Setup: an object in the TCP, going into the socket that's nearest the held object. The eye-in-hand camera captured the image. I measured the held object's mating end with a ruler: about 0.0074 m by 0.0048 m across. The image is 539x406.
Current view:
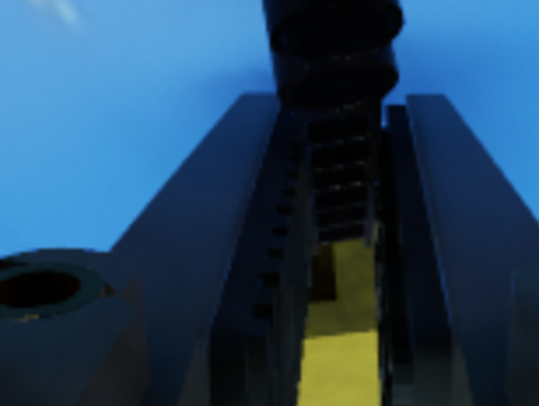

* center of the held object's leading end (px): [339, 233]
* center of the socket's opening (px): [289, 271]
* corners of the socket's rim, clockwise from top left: [239, 244], [333, 233], [341, 299], [245, 311]
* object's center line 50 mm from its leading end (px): [332, 37]
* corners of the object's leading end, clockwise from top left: [306, 220], [365, 210], [372, 247], [312, 257]
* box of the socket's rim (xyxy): [239, 233, 341, 311]
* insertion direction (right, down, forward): [0.03, 0.51, 0.86]
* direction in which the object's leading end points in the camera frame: [0.01, 0.30, 0.95]
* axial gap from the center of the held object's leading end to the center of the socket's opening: 13 mm
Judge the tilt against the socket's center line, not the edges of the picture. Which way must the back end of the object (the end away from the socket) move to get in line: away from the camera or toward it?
Away from the camera
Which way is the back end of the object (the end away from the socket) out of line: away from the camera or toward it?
Toward it
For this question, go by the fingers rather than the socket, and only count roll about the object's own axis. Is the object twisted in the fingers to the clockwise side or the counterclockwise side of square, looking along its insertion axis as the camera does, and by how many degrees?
the counterclockwise side, 10 degrees
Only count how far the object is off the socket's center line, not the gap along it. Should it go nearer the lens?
No
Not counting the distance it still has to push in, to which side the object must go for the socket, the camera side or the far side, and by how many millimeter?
To the far side, 3 mm.
